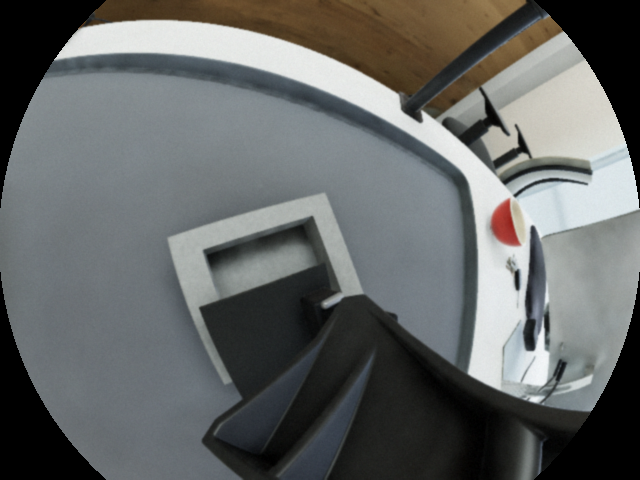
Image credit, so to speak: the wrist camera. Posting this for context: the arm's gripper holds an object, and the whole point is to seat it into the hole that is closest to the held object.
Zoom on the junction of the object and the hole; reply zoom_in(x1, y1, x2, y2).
zoom_in(80, 90, 470, 480)
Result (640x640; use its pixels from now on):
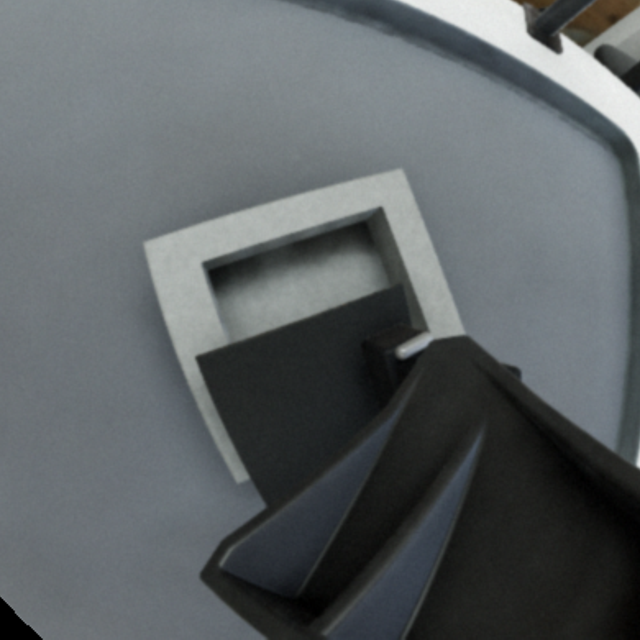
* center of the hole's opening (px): [325, 312]
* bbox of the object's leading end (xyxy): [194, 282, 430, 508]
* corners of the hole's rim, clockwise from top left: [200, 262], [382, 205], [436, 349], [264, 428]
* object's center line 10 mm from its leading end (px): [345, 412]
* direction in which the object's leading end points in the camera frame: [-0.55, 0.00, 0.83]
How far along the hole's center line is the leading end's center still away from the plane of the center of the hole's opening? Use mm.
Unclear from nearly end-on: roughly 6 to 20 mm. A look from the side would settle it.
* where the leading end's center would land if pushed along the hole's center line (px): [324, 394]
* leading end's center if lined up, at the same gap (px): [332, 311]
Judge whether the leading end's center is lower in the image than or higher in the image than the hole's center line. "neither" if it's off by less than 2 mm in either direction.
lower
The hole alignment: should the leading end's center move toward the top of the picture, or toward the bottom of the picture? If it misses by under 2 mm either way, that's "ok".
up
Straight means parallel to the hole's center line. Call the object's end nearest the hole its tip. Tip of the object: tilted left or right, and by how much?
Left by 11°
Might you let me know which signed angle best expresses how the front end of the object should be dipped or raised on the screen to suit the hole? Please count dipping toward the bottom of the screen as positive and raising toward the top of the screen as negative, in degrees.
+10°
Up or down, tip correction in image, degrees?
Down 10°
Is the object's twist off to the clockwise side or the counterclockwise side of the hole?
clockwise
